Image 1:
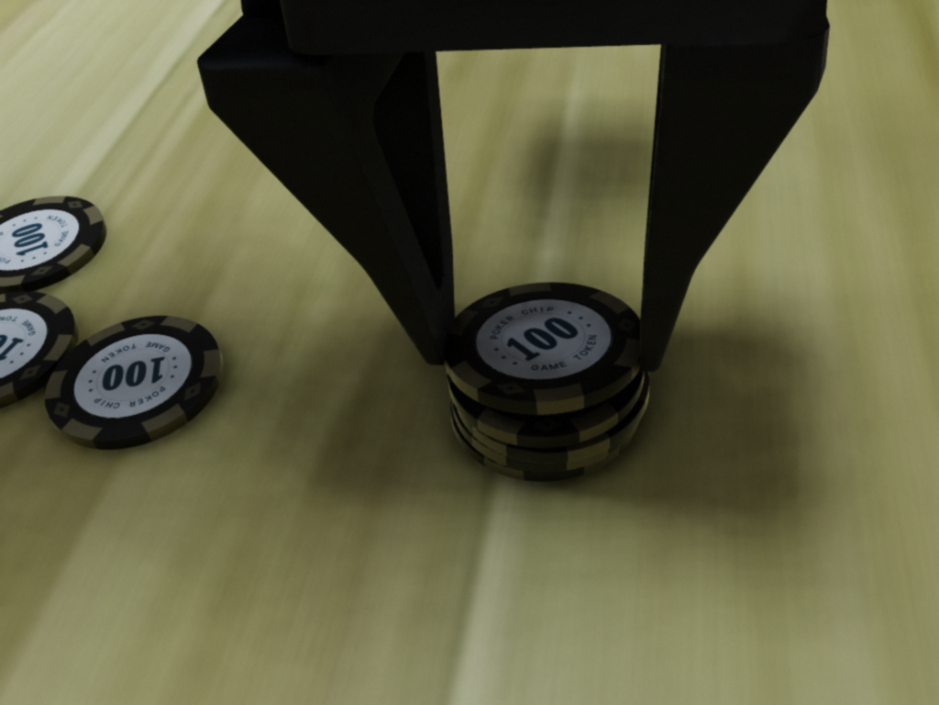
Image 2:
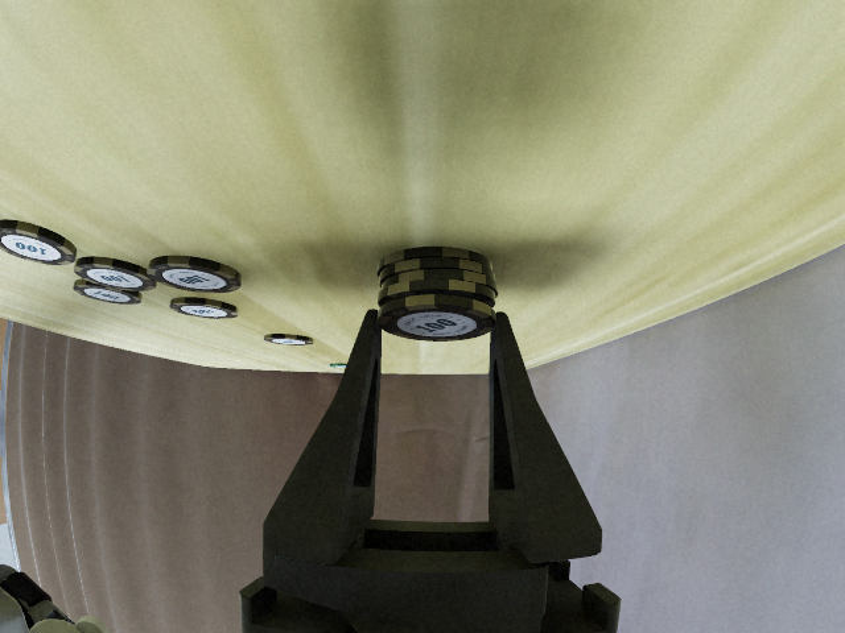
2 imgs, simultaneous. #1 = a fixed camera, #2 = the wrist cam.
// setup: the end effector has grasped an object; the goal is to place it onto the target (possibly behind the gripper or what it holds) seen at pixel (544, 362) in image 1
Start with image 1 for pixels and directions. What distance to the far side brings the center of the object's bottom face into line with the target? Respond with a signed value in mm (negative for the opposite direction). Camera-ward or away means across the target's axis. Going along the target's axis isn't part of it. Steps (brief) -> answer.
Image 1: leading end at (543, 350), target at (544, 362)
Image 2: leading end at (436, 316), target at (436, 305)
Let g be the gap along the axis, d the offset away from image 1's camera, and s the offset to the right in image 1
s ≈ 0.0 mm
In image 1 it looks 2.5 mm out along the axis: 0.71 g + 0.7 d = 2.5
In image 2 it looks 3.7 mm out along the axis: 0.97 g - 0.23 d - 0.03 s = 3.7
Solving: g = 3.8 mm, d = -0.2 mm
=> 0.2
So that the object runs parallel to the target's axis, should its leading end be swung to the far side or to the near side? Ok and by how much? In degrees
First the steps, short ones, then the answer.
If it were straight, the object would be seen about 46° from end-on
It's seen about 53° from end-on
Its rear end leans 53 - 46 = 7° to the far side, so its leading end points to the near side
=> 7° to the far side
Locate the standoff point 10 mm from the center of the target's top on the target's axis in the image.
(542, 326)
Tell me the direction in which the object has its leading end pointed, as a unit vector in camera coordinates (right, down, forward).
[0.10, 0.80, 0.60]
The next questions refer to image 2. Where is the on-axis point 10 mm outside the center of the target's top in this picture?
(436, 334)
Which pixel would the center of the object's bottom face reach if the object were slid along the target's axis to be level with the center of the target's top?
(436, 306)
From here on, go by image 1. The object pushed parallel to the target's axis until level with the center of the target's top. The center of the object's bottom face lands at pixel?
(544, 363)
